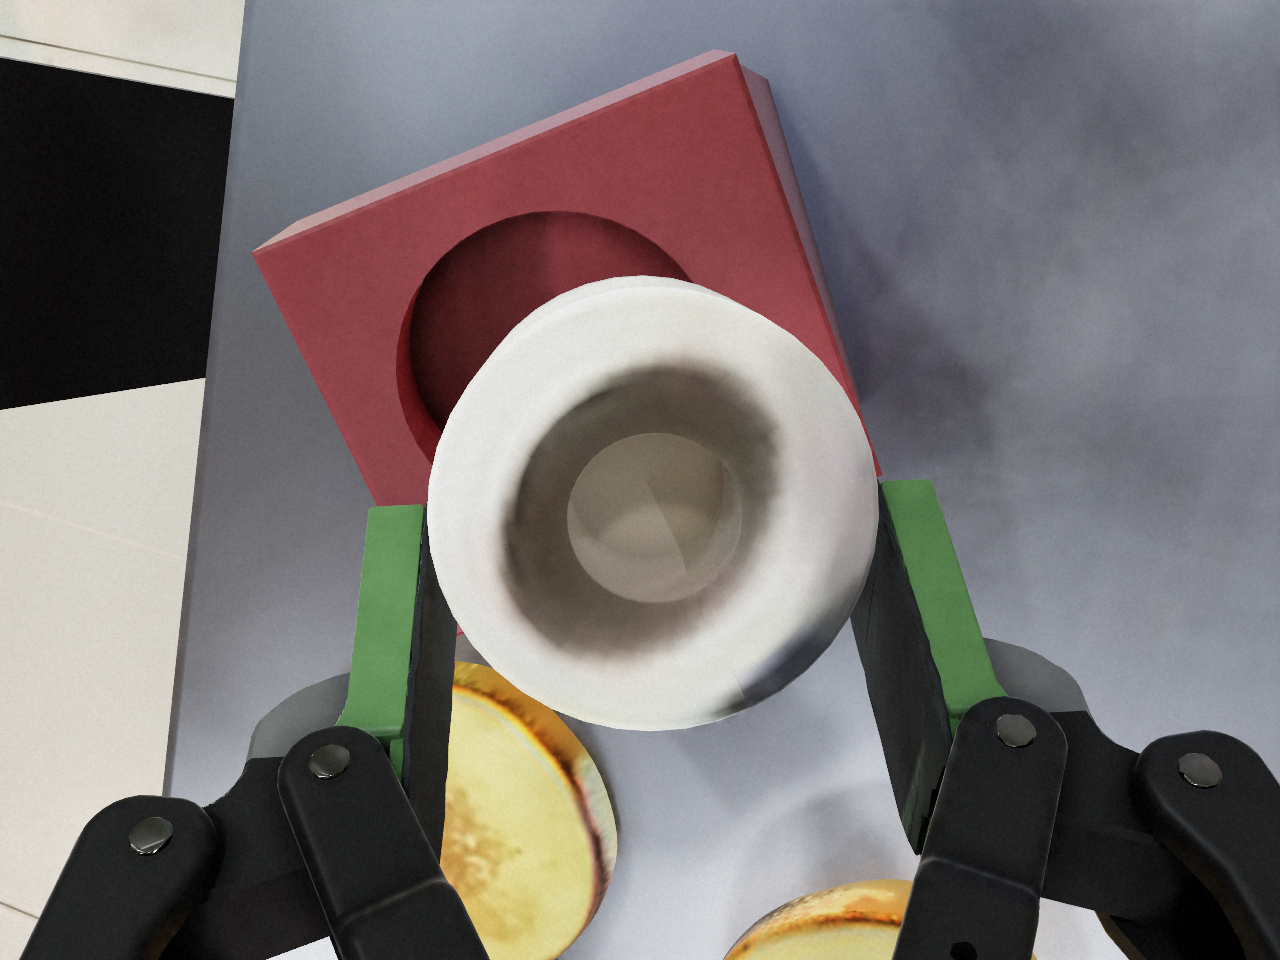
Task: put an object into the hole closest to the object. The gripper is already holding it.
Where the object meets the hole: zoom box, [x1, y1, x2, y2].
[170, 110, 920, 860]
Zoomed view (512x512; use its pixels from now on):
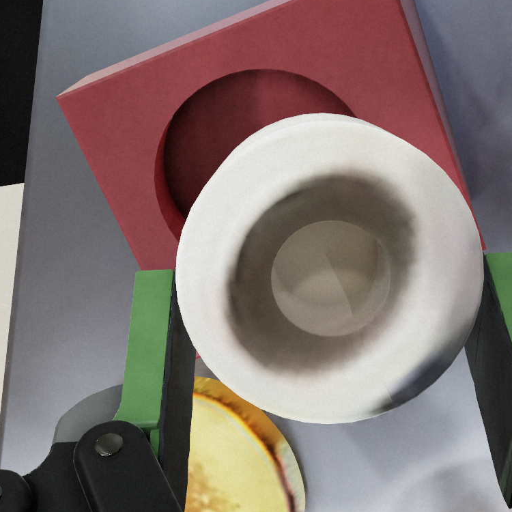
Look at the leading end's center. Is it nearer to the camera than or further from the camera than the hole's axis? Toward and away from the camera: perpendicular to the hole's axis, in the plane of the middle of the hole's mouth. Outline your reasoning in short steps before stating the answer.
Leading end at (321, 235), hole at (265, 180)
Gap along the axis ≈ 38.4 mm
Pushed straight in, it lands at (315, 192)
Its miss has a component of 14.0 px further from the camera
Scale that way ≈ 3.49 px/mm
Offset = 14.0 / 3.49 = 4.0 mm
Answer: further
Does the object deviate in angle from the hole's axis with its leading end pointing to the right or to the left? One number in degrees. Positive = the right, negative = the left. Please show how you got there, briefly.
Leading end at (321, 235)
30 mm back along its center line: (326, 261)
If it were straight, that would be at (327, 281)
The difference has a component of 0.1 px to the left
At about 4.88 px/mm, that's 0.1 / 4.88 = 0.0 mm
Its tail end leans asin(0.0 / 30) = 0° that way
Answer: 0
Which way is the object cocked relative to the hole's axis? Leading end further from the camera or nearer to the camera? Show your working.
Leading end at (321, 235)
30 mm back along its center line: (326, 261)
If it were straight, that would be at (327, 281)
The difference has a component of 19.5 px nearer to the camera
At about 4.57 px/mm, that's 19.5 / 4.57 = 4.3 mm
Its tail end leans asin(4.3 / 30) = 8° that way, so its leading end points further from the camera
Answer: further
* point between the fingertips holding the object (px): (327, 287)
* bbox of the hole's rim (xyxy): [154, 68, 374, 282]
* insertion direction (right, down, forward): [-0.04, -0.33, 0.94]
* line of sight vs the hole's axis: 15°
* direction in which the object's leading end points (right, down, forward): [-0.04, -0.19, 0.98]
